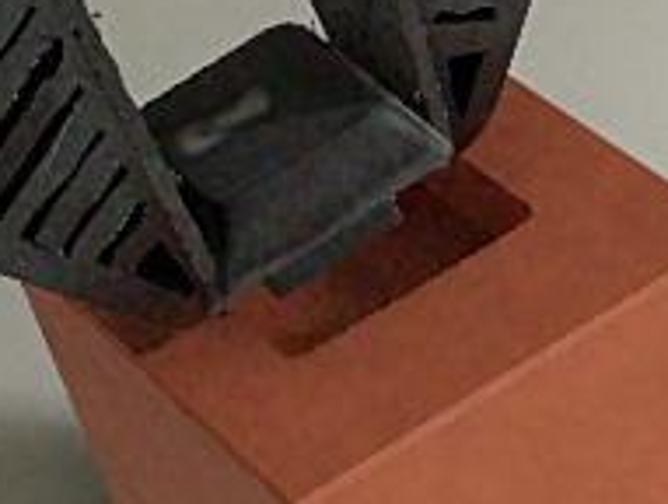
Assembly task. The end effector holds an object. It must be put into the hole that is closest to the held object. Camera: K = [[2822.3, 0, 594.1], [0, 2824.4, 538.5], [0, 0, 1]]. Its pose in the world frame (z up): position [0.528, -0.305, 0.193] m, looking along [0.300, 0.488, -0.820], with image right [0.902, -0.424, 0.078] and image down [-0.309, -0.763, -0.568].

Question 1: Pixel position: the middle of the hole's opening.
[338, 224]
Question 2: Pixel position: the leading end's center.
[305, 226]
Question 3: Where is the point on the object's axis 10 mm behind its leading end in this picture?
[254, 112]
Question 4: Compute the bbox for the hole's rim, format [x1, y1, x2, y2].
[143, 99, 541, 363]
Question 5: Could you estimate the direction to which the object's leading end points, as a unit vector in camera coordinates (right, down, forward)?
[0.26, 0.65, 0.71]
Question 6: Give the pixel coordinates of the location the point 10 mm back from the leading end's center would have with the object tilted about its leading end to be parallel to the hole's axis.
[265, 104]
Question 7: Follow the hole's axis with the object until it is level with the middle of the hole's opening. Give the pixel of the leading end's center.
[311, 243]
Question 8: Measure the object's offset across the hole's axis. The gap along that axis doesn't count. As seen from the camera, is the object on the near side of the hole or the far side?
near
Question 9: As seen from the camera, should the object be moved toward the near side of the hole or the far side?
far
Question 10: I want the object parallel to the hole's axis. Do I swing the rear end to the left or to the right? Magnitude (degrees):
right, 5°
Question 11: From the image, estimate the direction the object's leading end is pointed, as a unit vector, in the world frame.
[0.24, -0.26, -0.93]
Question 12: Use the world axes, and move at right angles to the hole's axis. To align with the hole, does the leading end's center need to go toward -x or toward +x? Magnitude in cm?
+x, 0.2 cm
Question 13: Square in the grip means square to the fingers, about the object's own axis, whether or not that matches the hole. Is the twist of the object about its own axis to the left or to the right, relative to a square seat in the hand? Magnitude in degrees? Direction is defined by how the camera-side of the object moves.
left, 1°
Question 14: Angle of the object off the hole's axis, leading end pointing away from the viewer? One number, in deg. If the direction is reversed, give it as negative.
3
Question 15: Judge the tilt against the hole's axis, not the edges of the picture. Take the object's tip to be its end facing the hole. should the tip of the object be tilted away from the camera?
no
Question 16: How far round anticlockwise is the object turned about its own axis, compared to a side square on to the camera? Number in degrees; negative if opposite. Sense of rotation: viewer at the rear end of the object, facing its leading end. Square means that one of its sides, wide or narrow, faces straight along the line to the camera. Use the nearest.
14
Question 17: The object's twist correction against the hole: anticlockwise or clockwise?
The twist correction is anticlockwise.
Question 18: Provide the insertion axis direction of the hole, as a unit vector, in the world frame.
[0.15, -0.29, -0.94]
